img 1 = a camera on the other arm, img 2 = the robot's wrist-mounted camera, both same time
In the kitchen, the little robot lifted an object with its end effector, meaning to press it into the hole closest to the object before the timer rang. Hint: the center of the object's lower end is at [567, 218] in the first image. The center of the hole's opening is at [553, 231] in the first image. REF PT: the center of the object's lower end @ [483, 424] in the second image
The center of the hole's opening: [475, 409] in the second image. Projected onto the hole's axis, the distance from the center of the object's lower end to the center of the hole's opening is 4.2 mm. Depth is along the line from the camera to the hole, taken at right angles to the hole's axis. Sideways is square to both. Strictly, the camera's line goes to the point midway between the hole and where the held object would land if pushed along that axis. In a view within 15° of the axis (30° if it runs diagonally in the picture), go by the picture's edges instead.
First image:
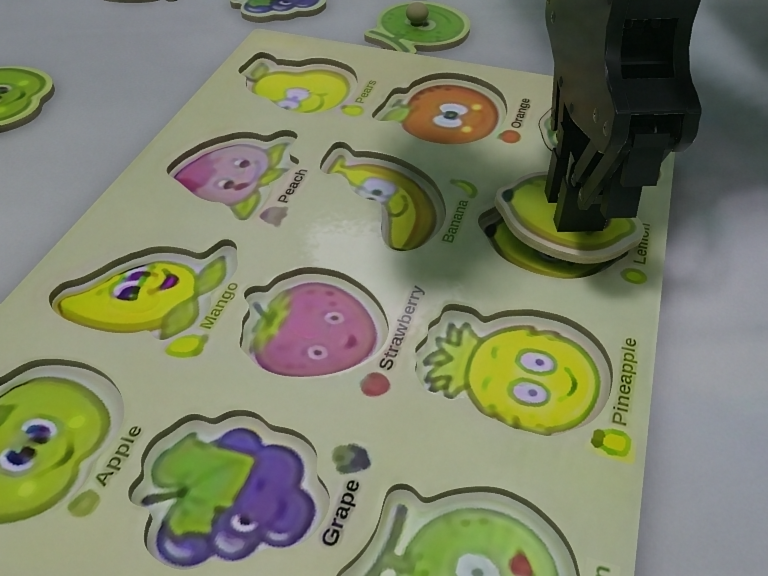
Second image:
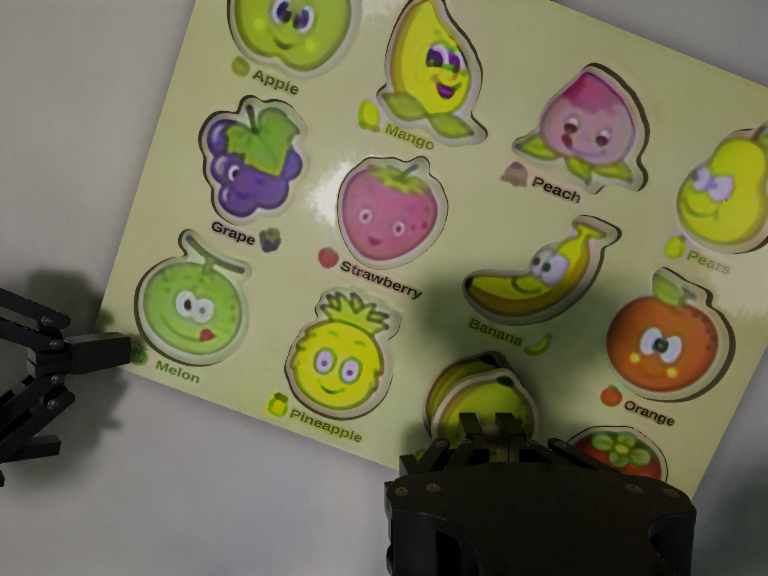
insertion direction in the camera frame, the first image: [0.01, 0.69, 0.72]
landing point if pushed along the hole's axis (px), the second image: [481, 420]
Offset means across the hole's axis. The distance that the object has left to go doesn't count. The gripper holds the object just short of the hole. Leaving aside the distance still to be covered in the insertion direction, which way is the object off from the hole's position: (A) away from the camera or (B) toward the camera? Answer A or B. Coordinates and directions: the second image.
A
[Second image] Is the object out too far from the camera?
Yes
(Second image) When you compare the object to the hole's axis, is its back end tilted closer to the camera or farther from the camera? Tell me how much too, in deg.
farther, 4°
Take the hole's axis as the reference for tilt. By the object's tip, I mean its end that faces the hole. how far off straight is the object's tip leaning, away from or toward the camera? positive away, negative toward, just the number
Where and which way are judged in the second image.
-4°
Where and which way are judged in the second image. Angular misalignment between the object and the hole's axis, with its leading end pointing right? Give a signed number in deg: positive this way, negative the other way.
3
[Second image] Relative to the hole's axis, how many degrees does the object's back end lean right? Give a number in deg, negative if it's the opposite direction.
-3
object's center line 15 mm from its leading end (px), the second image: [491, 441]
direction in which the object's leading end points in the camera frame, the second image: [0.02, -0.19, 0.98]
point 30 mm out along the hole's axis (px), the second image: [491, 438]
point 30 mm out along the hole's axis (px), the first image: [566, 170]
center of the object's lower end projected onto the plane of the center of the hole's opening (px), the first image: [565, 226]
